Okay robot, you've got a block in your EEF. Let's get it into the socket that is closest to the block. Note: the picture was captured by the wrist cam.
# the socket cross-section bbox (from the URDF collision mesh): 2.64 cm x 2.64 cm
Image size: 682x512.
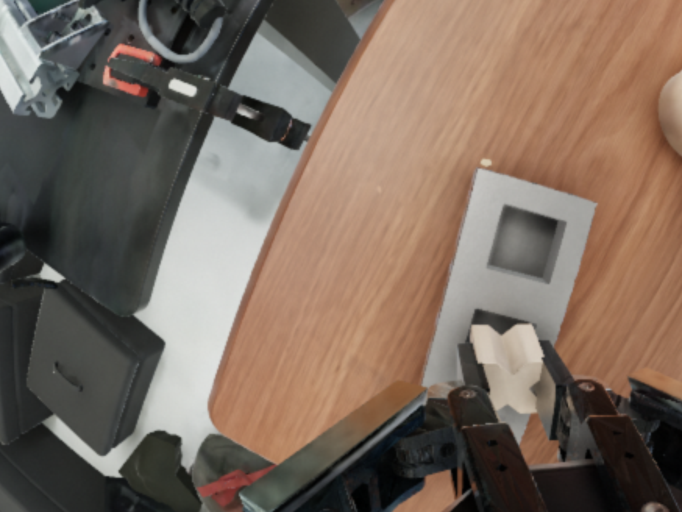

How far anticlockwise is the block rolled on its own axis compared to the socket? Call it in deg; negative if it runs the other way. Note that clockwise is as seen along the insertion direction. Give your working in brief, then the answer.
Across its leading end, its midline runs from [469, 350] to [528, 349]
Matched to the socket, that would run from [470, 344] to [527, 355]
So it's rolled about 14° anticlockwise
Answer: 14
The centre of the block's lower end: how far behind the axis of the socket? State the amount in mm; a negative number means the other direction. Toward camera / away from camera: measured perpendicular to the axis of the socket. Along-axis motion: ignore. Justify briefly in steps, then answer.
Leading end at [499, 349], socket at [497, 346]
Gap along the axis ≈ 5.4 mm
Pushed straight in, it lands at [498, 345]
Its miss has a component of 0.7 px toward the viewer
Scale that way ≈ 2.32 px/mm
Offset = 0.7 / 2.32 = 0.3 mm
Answer: -0.3
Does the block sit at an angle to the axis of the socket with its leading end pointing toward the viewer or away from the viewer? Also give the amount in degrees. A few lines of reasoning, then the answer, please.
If it were straight, the block would be seen about 19° from end-on
It's seen about 36° from end-on
Its back end leans 36 - 19 = 17° away from the viewer, so its leading end points toward the viewer
Answer: 17 deg toward
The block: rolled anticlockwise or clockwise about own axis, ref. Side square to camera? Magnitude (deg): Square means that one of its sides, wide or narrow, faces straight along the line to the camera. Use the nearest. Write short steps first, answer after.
Across its leading end, its midline runs from [469, 350] to [528, 349]
Square to the camera, that would run from [470, 357] to [528, 342]
So it's rolled about 16° clockwise
Answer: 16 deg clockwise
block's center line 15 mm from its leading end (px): [505, 373]
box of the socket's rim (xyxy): [457, 308, 537, 382]
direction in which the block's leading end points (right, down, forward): [-0.01, -0.50, 0.87]
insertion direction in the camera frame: [0.05, -0.24, 0.97]
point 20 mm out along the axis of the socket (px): [502, 363]
